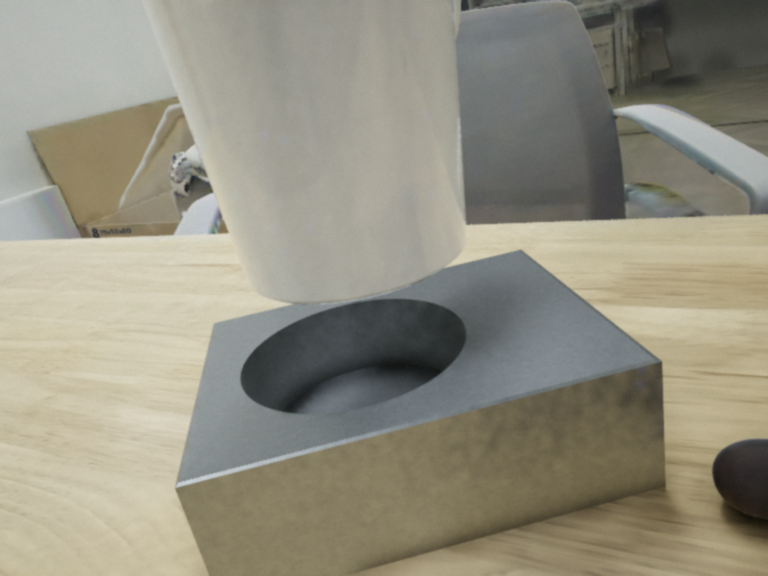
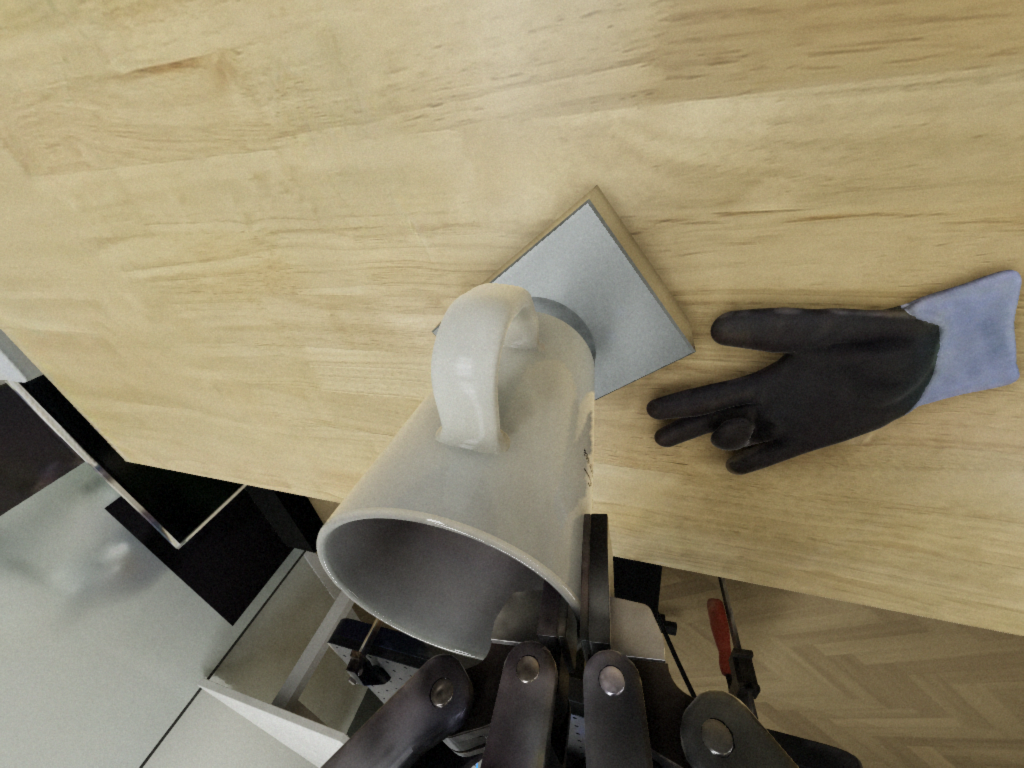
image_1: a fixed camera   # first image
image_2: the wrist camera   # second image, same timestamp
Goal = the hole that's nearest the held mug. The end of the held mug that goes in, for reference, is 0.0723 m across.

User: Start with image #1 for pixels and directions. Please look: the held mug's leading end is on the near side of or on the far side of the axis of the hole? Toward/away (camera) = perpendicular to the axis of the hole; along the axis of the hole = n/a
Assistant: Far side
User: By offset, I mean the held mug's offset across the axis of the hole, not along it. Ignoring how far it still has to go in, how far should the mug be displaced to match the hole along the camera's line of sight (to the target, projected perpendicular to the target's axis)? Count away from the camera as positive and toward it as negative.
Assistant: -3.9 mm
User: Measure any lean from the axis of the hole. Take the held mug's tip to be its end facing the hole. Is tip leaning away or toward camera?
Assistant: away
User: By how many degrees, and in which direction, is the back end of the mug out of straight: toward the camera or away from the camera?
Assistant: 1.8°, toward the camera
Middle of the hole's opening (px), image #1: [352, 347]
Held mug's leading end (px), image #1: [357, 258]
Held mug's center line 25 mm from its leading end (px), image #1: [341, 180]
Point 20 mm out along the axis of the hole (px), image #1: [339, 291]
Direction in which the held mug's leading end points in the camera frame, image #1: [0.18, 0.90, 0.40]
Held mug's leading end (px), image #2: [531, 365]
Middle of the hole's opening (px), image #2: [536, 352]
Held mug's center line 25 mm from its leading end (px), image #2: [521, 393]
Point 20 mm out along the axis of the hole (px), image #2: [528, 369]
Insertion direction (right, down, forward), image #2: [0.27, -0.57, 0.78]
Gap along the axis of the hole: 27.8 mm
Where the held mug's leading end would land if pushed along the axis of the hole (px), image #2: [542, 341]
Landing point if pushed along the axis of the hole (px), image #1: [375, 336]
